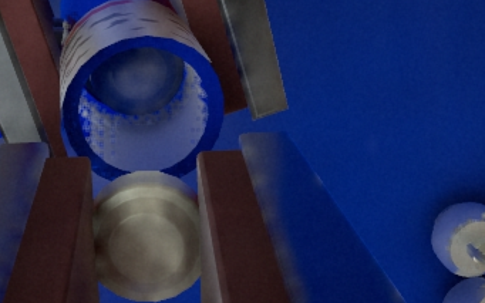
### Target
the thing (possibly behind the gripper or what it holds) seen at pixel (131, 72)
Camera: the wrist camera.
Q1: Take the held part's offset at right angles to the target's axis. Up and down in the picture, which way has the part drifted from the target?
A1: Down
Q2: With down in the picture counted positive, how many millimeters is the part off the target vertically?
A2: 6.0 mm
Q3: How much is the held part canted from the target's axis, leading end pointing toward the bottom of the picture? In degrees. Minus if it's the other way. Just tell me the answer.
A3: 0
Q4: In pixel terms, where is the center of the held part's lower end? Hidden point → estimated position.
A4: (147, 228)
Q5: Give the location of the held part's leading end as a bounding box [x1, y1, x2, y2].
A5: [85, 169, 209, 285]
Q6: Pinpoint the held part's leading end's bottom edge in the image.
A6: (147, 285)
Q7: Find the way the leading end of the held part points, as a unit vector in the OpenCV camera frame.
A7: [0.01, -0.31, 0.95]
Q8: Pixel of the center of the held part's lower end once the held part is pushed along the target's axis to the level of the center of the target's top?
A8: (131, 134)
